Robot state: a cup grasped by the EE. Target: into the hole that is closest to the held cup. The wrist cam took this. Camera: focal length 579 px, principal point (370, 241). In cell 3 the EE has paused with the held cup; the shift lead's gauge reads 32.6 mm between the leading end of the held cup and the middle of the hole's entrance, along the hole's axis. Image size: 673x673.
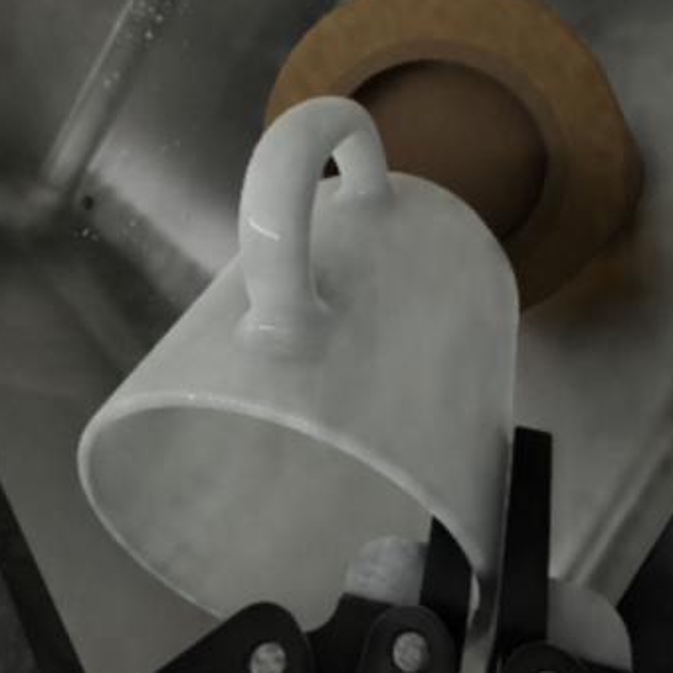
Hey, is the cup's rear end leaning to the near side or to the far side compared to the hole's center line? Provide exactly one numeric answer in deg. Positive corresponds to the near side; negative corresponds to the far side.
-6.3
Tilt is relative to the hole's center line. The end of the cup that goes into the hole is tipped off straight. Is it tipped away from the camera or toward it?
toward
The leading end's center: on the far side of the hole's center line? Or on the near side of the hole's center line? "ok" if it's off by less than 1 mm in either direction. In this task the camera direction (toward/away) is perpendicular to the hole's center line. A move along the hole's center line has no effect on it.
far side
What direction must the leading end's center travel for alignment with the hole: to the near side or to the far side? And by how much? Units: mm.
18.4 mm to the near side
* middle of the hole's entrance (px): (430, 175)
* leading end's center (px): (393, 266)
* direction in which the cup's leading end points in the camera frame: [0.27, -0.54, 0.80]
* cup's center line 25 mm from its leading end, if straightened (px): (373, 312)
